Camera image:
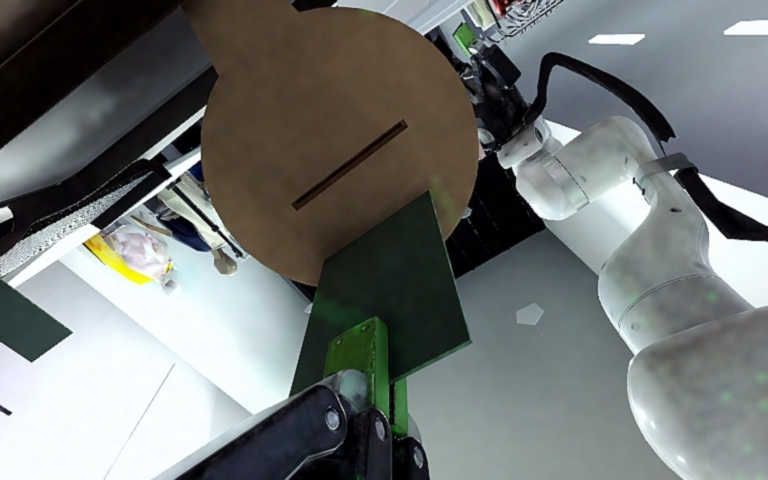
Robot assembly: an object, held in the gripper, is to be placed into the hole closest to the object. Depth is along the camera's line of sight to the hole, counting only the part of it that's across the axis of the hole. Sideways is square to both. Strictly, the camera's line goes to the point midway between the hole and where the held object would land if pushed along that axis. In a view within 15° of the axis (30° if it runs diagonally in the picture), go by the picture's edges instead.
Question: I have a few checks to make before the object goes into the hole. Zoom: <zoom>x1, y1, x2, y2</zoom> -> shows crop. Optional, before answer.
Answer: <zoom>190, 40, 520, 370</zoom>
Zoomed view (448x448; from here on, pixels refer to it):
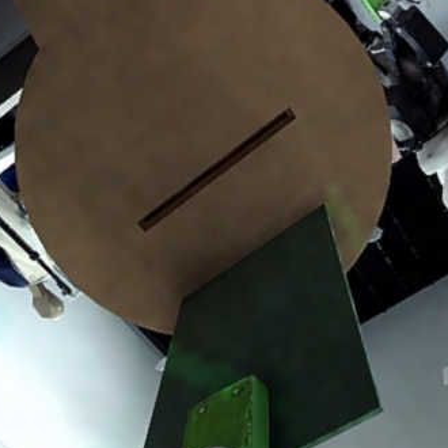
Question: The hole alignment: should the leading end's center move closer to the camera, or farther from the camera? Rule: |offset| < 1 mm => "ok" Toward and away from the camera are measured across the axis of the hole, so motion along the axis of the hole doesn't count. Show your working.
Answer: Leading end at [250, 254], hole at [216, 170]
Gap along the axis ≈ 12.2 mm
Pushed straight in, it lands at [246, 246]
Its miss has a component of 81.0 px farther from the camera
Scale that way ≈ 2.14 px/mm
Offset = 81.0 / 2.14 = 37.9 mm
Final answer: Closer
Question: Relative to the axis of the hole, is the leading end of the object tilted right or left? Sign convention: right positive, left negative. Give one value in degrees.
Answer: 13
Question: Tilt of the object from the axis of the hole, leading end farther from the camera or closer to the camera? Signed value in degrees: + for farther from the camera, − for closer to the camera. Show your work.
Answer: Leading end at [250, 254]
50 mm back along its center line: [247, 318]
If it were straight, that would be at [272, 298]
The difference has a component of 7.1 px farther from the camera
At about 2.5 px/mm, that's 7.1 / 2.5 = 2.8 mm
Its back end leans asin(2.8 / 50) = 3° that way, so its leading end points closer to the camera
Final answer: -3
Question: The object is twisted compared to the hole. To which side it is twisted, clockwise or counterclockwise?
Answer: Counterclockwise
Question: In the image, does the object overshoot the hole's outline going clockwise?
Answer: No.
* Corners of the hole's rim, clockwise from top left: [136, 222], [289, 106], [296, 117], [145, 232]
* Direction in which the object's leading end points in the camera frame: [0.00, -0.49, 0.87]
